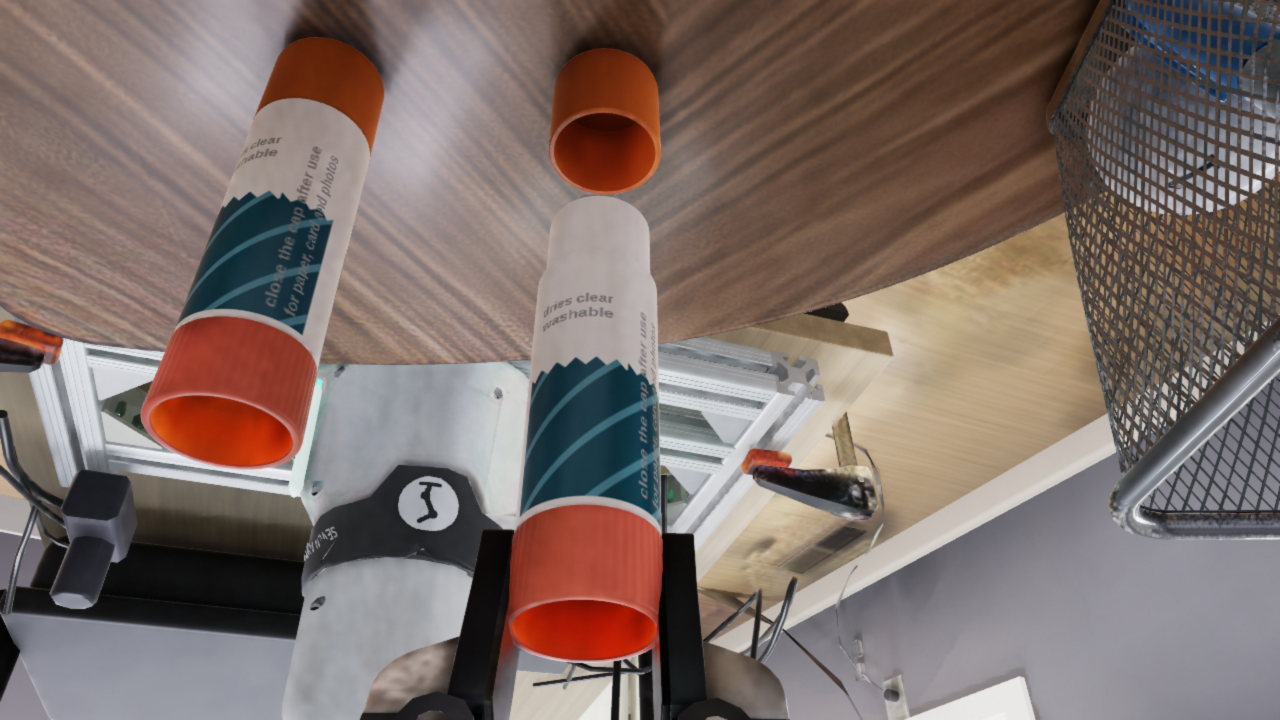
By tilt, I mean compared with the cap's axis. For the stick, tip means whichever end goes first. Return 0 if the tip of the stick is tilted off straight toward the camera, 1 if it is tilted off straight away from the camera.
1

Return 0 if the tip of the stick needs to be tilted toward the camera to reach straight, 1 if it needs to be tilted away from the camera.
0

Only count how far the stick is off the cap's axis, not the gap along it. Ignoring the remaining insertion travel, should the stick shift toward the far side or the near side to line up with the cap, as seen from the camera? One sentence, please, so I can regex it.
It should shift toward the near side.

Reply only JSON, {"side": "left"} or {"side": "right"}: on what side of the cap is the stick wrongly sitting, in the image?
{"side": "left"}

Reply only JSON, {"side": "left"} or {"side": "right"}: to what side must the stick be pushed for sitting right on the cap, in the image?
{"side": "right"}

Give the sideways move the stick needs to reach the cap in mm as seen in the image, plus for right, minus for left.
+0.7 mm
